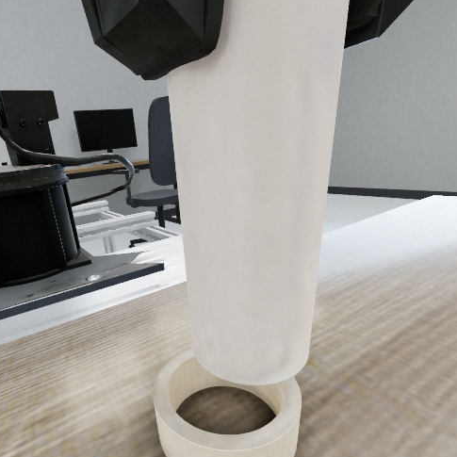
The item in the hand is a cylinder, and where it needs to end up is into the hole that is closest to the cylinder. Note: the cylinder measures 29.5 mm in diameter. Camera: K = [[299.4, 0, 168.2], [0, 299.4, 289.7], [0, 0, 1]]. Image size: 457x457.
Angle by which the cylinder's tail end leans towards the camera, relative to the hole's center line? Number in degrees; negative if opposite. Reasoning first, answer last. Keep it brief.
If it were straight, the cylinder would be seen about 54° from end-on
It's seen about 53° from end-on
Its tail end leans 54 - 53 = 1° closer to the camera, so its bottom points farther from the camera
Final answer: 1

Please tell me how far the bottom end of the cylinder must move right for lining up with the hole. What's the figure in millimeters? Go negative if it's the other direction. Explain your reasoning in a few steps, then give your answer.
Bottom at (248, 346), hole at (223, 385)
Gap along the axis ≈ 12.5 mm
Pushed straight in, it lands at (247, 382)
Its miss has a component of 23.8 px right
Scale that way ≈ 3.58 px/mm
Offset = 23.8 / 3.58 = 6.6 mm
Final answer: -6.6

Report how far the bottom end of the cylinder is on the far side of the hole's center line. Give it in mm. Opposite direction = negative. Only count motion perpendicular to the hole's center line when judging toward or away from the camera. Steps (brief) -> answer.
Bottom at (248, 346), hole at (223, 385)
Gap along the axis ≈ 12.5 mm
Pushed straight in, it lands at (247, 382)
Its miss has a component of 4.4 px farther from the camera
Scale that way ≈ 2.47 px/mm
Offset = 4.4 / 2.47 = 1.8 mm
Final answer: 1.8

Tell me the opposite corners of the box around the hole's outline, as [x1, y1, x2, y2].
[167, 350, 283, 433]

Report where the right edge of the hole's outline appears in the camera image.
(284, 388)

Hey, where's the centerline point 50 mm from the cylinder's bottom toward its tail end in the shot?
(248, 139)

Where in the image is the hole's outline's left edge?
(168, 381)

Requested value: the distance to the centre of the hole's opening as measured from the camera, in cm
9.1 cm

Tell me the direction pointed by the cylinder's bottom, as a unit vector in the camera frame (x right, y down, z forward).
[0.11, 0.89, 0.44]
